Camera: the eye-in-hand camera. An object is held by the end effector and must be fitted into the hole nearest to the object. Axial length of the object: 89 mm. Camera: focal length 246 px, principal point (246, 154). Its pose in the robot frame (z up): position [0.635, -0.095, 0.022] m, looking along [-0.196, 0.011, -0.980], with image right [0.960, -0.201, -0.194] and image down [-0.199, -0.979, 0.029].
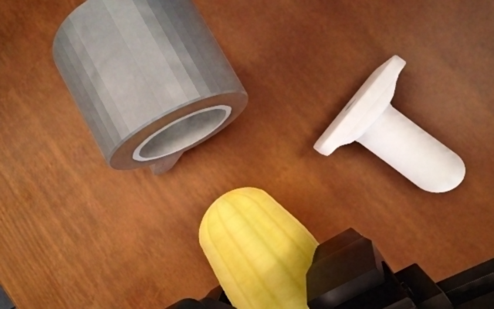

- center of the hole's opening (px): (185, 134)
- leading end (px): (219, 197)
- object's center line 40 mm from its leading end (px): (289, 291)
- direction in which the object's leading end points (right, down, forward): [-0.60, -0.79, 0.10]
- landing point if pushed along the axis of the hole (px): (185, 134)
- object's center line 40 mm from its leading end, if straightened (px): (275, 298)

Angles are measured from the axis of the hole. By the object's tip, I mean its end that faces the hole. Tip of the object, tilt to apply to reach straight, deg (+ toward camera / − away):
3°

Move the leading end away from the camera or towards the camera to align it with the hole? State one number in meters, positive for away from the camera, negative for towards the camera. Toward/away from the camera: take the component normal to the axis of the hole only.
0.0008

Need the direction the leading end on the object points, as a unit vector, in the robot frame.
[-0.44, 0.90, 0.00]

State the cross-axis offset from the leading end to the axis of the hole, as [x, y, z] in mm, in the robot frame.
[-0.3, -0.1, -0.7]

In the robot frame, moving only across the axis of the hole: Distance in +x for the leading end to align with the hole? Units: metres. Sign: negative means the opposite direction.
-0.0003

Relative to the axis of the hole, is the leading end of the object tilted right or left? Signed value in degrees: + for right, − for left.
-7

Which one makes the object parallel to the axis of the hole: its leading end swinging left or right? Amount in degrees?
right, 7°
